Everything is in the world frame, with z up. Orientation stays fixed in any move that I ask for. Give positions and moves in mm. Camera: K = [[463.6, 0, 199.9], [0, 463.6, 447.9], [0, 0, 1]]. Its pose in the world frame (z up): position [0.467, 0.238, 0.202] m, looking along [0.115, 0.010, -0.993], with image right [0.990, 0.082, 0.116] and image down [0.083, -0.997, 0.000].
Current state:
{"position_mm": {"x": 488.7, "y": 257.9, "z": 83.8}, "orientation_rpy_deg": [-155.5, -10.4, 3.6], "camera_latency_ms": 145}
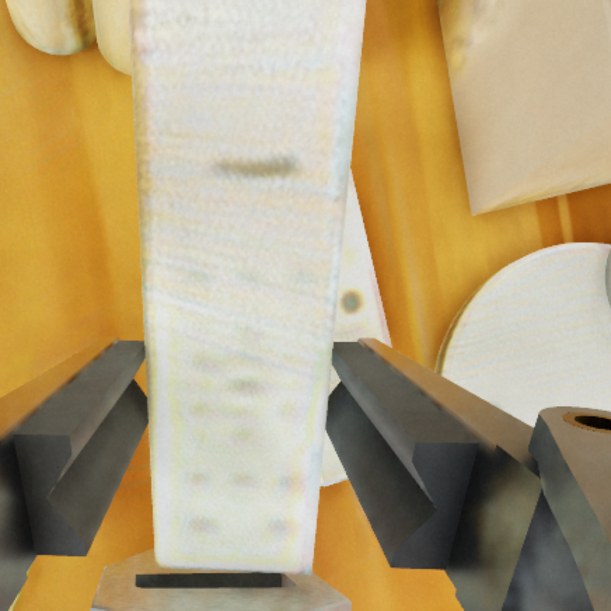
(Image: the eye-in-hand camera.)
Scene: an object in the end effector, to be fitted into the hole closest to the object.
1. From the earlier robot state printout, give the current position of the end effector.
{"x": 488.7, "y": 257.9, "z": 83.8}
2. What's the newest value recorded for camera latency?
145 ms
